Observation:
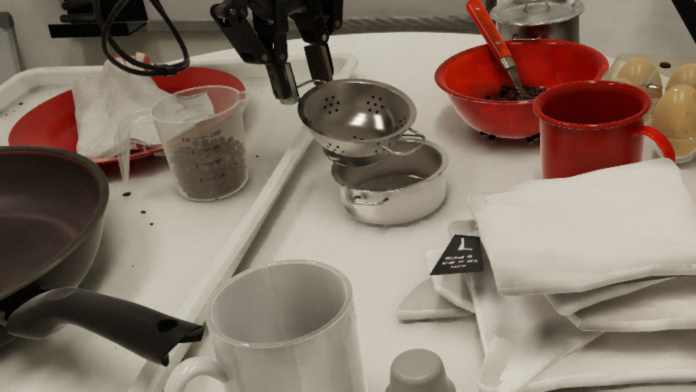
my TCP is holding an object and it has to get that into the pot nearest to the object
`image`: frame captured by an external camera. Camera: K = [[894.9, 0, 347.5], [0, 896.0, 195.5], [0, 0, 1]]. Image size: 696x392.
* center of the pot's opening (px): [389, 163]
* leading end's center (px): [355, 148]
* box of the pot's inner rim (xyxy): [337, 139, 442, 188]
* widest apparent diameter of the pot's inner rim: 107 px
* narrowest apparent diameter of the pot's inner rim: 48 px
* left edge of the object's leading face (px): [322, 148]
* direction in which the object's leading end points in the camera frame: [-0.04, 0.79, 0.61]
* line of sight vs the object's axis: 55 degrees
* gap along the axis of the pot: 7 mm
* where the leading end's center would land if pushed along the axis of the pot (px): [356, 155]
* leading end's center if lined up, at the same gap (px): [388, 155]
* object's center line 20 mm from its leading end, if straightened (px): [352, 127]
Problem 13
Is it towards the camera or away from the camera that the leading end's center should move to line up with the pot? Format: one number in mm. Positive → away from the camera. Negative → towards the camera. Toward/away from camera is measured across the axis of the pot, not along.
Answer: -22
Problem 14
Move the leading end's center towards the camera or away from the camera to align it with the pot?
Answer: towards
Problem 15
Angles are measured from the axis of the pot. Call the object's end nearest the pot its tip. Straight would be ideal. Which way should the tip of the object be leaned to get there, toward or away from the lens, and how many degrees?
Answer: Toward the lens, 10°
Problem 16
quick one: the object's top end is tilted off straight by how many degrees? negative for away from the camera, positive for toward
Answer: +10°
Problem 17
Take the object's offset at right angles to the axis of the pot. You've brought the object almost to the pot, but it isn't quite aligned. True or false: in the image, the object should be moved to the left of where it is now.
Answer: False
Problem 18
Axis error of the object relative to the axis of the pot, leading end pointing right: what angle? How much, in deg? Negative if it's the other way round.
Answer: -9
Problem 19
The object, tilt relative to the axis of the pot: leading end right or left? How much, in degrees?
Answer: 9 degrees left
